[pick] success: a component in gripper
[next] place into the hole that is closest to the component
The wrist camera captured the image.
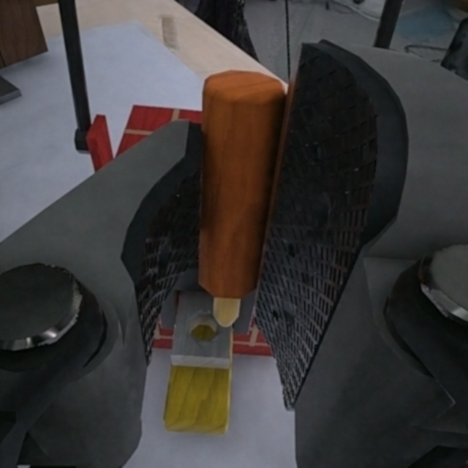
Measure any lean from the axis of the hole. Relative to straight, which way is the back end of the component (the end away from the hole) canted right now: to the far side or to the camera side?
Far side
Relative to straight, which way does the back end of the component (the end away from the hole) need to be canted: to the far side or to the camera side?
Camera side
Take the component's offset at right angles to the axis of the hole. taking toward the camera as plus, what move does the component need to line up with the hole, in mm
-5.6 mm
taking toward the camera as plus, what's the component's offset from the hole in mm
+5.6 mm
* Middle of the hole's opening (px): (203, 326)
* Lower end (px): (225, 322)
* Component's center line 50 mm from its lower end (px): (240, 135)
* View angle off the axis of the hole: 27 deg
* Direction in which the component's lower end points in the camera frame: [-0.07, 0.77, 0.63]
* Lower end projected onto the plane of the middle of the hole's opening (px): (222, 346)
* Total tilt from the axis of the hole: 11 deg
